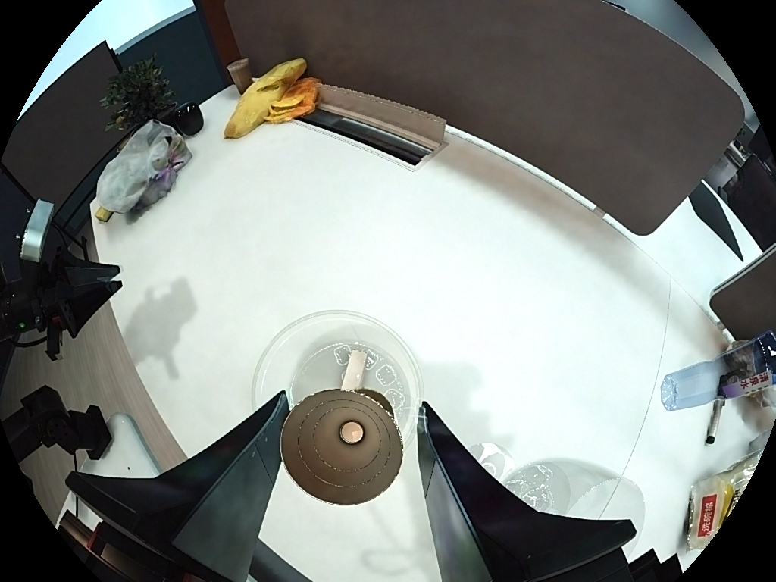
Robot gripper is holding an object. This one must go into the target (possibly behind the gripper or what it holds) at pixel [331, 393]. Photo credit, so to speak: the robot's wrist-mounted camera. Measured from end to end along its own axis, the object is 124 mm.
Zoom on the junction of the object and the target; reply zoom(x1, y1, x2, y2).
zoom(90, 132, 540, 582)
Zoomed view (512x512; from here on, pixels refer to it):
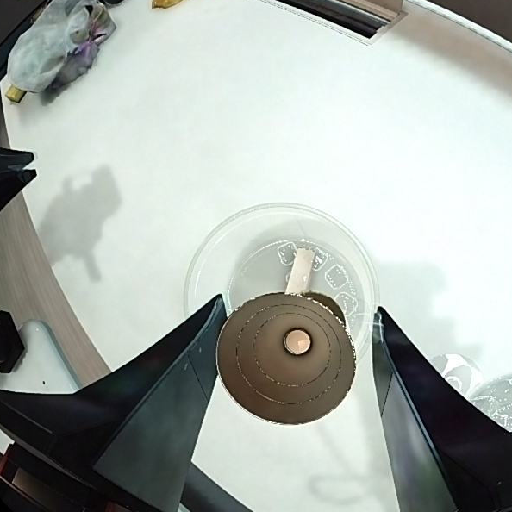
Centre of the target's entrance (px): x=274, y=298
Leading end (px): x=307, y=327
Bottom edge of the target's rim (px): x=273, y=393
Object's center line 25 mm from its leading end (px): x=305, y=330
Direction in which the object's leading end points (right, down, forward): [-0.04, 0.36, 0.93]
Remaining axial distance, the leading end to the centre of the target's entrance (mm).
Hard to tell from nearly end-on: about 4 to 30 mm. A side view would help.
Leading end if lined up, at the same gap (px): x=271, y=296
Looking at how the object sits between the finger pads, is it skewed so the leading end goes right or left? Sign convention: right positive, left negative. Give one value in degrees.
0.2
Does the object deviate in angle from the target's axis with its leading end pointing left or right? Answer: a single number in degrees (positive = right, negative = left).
-3.8
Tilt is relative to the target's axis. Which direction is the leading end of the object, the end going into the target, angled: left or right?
left
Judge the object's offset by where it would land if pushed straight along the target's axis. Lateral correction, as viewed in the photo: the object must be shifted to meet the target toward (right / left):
Left
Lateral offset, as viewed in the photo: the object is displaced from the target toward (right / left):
Right
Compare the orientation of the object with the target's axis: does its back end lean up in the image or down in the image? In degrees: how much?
4.4 degrees down
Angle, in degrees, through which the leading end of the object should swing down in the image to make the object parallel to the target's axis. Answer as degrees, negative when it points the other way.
4.4
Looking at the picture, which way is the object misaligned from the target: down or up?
Down
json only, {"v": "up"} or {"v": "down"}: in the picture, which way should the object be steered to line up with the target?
{"v": "up"}
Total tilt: 5.8 degrees
